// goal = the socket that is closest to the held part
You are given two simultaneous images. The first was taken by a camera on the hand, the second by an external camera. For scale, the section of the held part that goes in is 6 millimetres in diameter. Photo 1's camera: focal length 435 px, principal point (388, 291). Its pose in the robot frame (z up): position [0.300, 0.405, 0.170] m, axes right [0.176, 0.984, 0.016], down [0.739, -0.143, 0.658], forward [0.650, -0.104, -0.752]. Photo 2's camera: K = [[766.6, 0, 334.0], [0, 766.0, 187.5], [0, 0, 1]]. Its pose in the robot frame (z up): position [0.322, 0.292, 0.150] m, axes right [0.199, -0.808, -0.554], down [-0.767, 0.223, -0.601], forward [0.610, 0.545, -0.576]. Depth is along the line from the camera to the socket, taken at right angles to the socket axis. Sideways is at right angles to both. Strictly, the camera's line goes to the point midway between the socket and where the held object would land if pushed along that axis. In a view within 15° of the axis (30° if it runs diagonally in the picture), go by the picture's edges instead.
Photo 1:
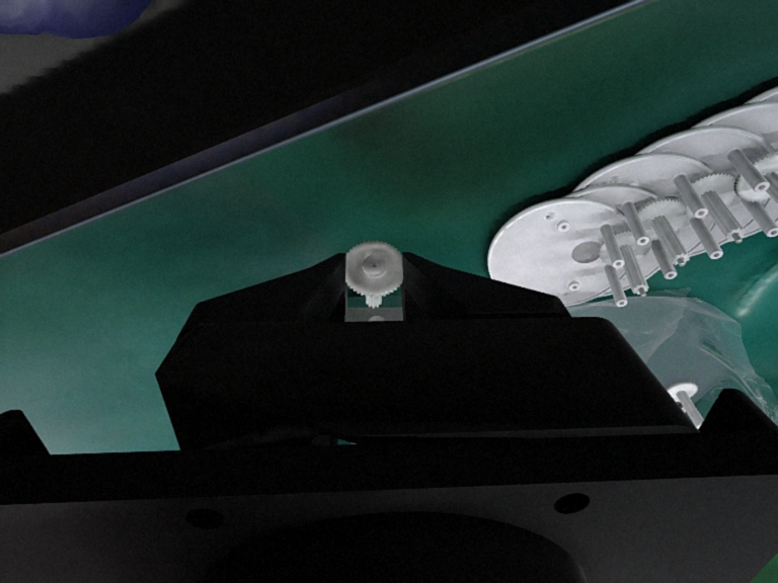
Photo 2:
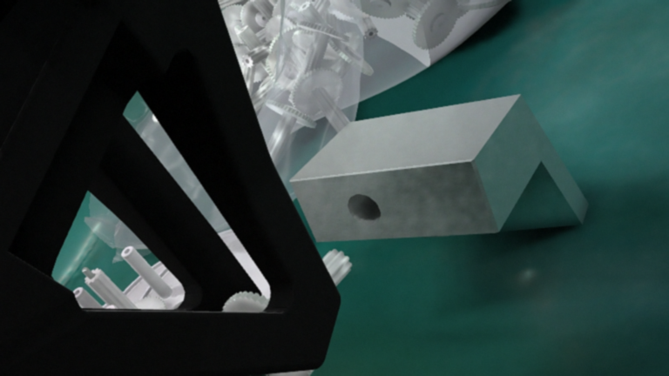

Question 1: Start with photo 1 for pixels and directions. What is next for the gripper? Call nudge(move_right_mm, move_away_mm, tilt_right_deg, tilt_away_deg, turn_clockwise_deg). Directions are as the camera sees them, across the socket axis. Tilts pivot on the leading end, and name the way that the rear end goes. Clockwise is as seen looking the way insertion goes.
nudge(-0.5, -3.6, -5, 1, 0)
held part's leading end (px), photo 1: (373, 301)
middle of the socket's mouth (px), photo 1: (376, 324)
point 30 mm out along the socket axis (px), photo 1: (370, 291)
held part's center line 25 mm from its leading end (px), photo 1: (374, 268)
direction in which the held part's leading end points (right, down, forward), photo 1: [-0.04, 0.46, 0.89]
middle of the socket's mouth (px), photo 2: (364, 209)
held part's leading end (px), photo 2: (340, 260)
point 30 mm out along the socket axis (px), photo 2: (294, 291)
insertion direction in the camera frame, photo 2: [0.48, -0.51, 0.71]
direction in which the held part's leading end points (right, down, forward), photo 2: [0.54, -0.52, 0.66]
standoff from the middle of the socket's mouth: 14 mm
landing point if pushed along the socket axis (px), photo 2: (370, 223)
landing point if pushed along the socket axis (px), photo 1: (376, 316)
